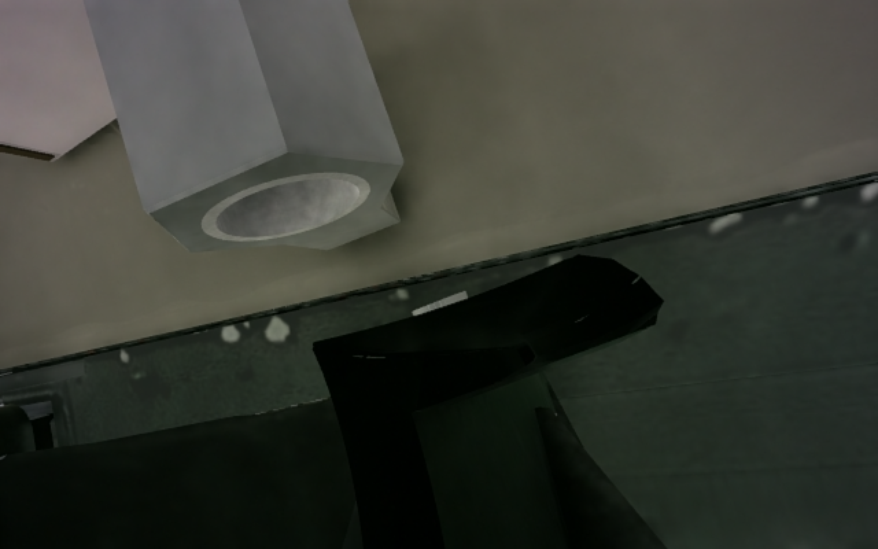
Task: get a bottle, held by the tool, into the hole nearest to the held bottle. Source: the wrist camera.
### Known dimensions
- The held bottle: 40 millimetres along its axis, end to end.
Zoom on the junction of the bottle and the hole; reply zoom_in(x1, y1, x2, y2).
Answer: zoom_in(180, 0, 660, 480)
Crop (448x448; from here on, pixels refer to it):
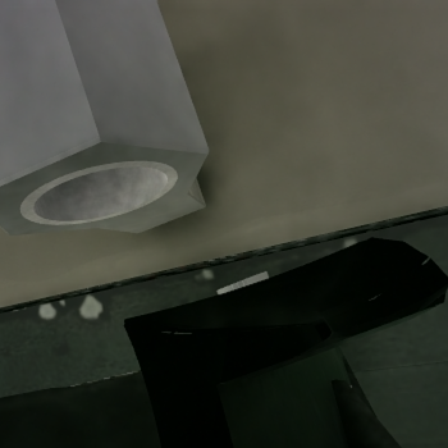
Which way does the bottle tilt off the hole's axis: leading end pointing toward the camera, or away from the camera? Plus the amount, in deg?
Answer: 0 degrees
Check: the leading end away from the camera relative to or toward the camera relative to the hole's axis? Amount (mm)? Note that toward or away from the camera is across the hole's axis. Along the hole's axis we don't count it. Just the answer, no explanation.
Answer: away, 11.8 mm
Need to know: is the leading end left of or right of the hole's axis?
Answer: right
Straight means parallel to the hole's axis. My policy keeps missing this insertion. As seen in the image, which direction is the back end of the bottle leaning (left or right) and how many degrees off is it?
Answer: Right, 2 degrees
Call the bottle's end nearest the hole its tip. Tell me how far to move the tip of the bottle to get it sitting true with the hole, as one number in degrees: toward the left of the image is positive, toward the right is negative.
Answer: -2°
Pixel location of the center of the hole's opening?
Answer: (104, 196)
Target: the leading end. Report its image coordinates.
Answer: (241, 281)
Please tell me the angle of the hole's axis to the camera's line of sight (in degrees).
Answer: 71 degrees
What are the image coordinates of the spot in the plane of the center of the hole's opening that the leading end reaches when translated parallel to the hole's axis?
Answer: (208, 185)
